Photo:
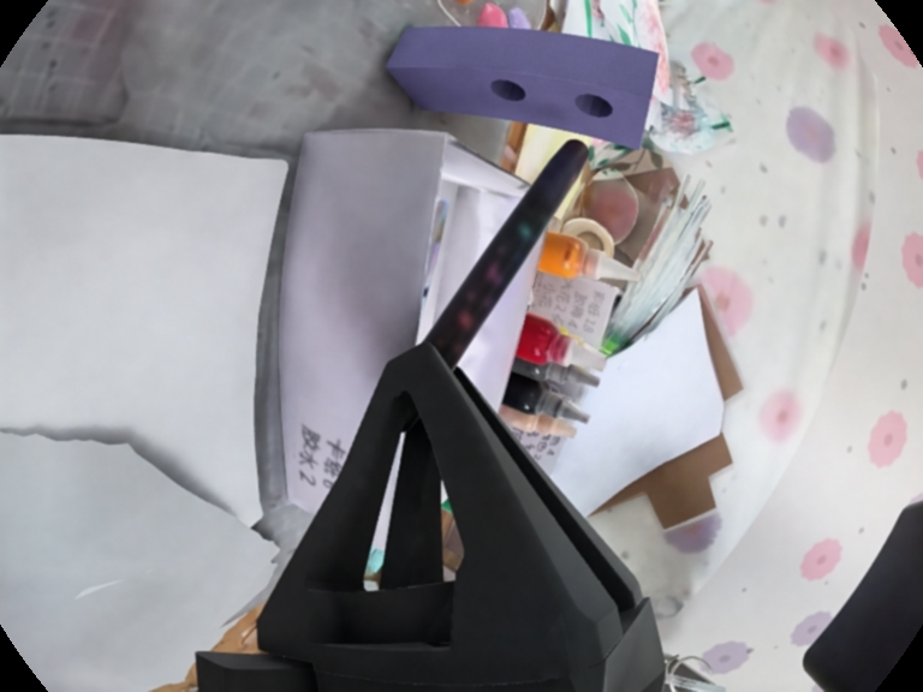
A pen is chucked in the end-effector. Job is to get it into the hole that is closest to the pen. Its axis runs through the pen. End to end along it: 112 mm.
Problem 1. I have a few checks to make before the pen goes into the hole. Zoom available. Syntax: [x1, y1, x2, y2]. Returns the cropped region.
[480, 40, 720, 280]
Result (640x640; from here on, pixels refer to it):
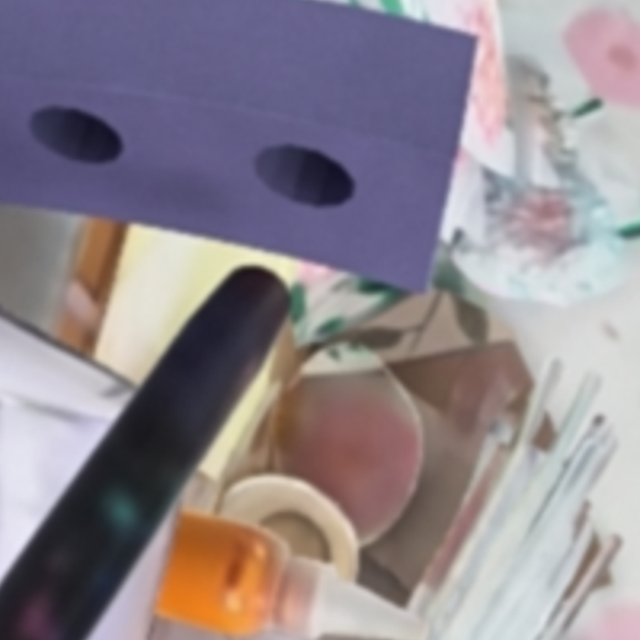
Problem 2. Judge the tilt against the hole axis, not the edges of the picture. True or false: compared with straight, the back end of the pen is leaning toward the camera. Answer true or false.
true
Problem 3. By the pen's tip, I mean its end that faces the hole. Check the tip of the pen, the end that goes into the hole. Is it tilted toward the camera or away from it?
Away from it
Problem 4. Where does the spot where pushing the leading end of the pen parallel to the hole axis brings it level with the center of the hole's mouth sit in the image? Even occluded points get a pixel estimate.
[294, 188]
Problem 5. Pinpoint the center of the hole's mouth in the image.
[303, 176]
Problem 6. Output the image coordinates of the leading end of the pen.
[266, 283]
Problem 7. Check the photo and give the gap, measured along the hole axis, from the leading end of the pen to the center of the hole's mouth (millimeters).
16.5 mm
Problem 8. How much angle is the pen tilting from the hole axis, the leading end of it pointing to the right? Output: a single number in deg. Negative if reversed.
12.6
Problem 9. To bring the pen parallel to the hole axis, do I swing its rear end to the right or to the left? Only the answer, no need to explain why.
right
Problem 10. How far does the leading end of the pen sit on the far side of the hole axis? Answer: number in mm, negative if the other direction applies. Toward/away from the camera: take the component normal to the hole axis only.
3.6
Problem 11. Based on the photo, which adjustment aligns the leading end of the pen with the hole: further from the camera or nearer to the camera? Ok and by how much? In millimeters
nearer, 3.6 mm
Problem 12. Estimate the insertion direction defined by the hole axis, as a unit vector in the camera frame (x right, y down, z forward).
[0.32, -0.94, -0.12]
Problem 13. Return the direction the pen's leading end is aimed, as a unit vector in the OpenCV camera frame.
[0.55, -0.83, 0.10]
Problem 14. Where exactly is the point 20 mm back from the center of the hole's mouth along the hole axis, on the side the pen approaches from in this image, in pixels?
[269, 294]
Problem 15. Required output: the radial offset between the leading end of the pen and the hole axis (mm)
3.7 mm
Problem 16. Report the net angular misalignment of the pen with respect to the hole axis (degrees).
19.4°
